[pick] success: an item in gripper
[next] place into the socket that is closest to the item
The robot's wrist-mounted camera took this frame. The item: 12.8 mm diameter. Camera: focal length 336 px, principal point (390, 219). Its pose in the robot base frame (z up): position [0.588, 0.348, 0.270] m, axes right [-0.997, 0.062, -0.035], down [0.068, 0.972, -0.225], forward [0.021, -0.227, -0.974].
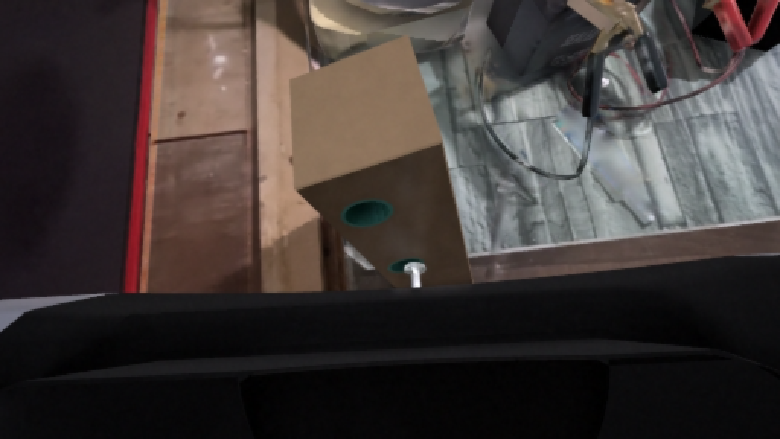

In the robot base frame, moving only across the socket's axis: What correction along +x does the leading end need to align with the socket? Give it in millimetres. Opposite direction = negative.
4
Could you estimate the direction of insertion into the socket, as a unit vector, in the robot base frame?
[0.12, -0.96, -0.27]
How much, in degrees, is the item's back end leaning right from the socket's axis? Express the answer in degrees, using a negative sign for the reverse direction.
-8
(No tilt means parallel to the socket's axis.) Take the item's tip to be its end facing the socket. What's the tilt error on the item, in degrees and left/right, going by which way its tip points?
8° right
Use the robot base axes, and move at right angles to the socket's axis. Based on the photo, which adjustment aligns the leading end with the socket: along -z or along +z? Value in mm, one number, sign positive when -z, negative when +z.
0
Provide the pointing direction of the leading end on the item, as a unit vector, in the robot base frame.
[-0.02, -0.92, -0.39]
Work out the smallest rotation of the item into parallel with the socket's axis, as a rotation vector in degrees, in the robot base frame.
[-7, -3, 8]
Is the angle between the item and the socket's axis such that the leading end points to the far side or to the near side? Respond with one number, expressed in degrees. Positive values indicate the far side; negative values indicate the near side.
8
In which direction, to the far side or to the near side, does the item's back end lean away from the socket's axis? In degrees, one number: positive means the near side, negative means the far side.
8
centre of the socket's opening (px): (406, 265)
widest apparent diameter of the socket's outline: 31 px
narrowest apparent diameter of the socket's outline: 11 px
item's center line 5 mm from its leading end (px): (415, 277)
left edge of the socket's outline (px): (390, 268)
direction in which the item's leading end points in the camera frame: [-0.02, -0.81, 0.58]
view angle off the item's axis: 62 degrees
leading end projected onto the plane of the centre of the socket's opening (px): (413, 263)
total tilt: 11 degrees
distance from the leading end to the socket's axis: 4 mm
